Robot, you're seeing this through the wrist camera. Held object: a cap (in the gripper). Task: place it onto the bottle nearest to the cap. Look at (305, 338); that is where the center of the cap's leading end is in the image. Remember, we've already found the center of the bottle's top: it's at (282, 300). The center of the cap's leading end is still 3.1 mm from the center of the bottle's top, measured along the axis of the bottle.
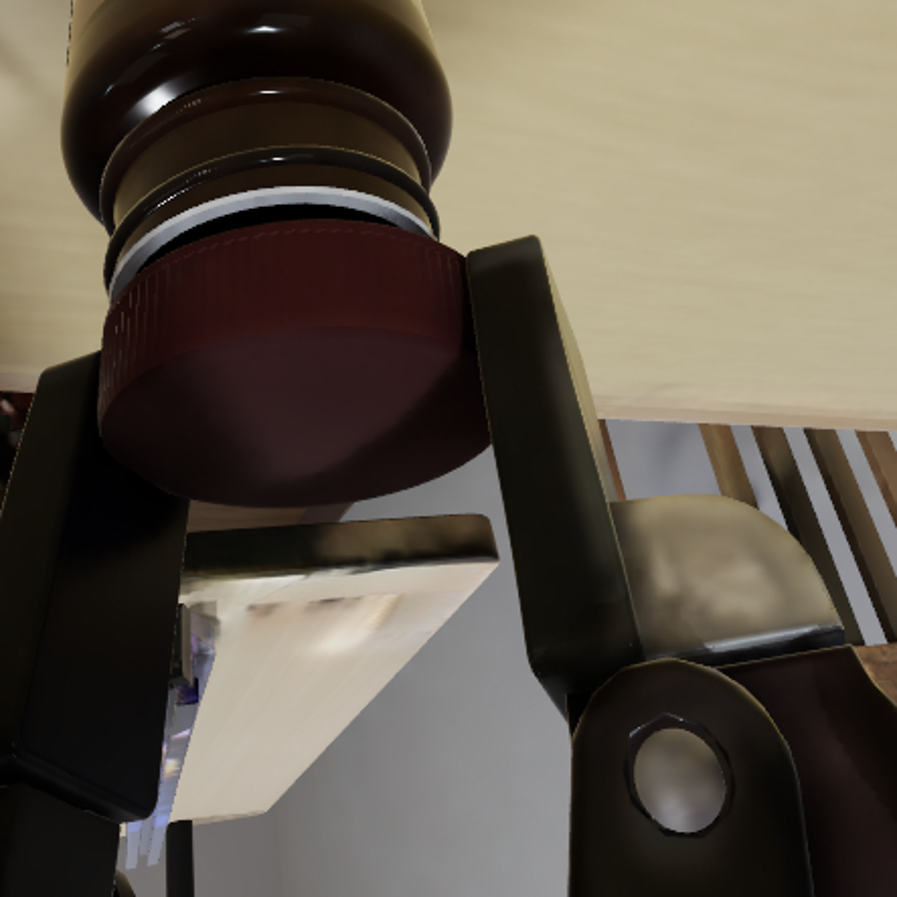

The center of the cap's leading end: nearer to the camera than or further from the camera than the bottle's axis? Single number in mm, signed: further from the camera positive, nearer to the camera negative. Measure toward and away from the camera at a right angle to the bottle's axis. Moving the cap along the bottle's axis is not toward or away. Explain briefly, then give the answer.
Leading end at (305, 338), bottle at (282, 300)
Gap along the axis ≈ 3.1 mm
Pushed straight on, it lands at (302, 313)
Its miss has a component of 15.5 px further from the camera
Scale that way ≈ 5.14 px/mm
Offset = 15.5 / 5.14 = 3.0 mm
=> 3.0

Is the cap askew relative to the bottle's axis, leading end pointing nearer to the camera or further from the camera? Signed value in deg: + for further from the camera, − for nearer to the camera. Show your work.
If it were straight, the cap would be seen about 59° from end-on
It's seen about 60° from end-on
Its back end leans 60 - 59 = 1° further from the camera, so its leading end points nearer to the camera
=> -1

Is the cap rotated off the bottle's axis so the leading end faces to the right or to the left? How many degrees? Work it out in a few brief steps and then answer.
Leading end at (305, 338)
10 mm back along its center line: (310, 427)
If it were straight, that would be at (317, 425)
The difference has a component of 6.9 px to the left
At about 10.21 px/mm, that's 6.9 / 10.21 = 0.7 mm
Its back end leans asin(0.7 / 10) = 4° that way, so its leading end points to the right
=> 4 degrees right
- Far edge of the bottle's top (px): (293, 381)
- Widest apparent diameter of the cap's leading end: 395 px
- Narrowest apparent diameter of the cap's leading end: 205 px
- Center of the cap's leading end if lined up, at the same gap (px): (285, 325)
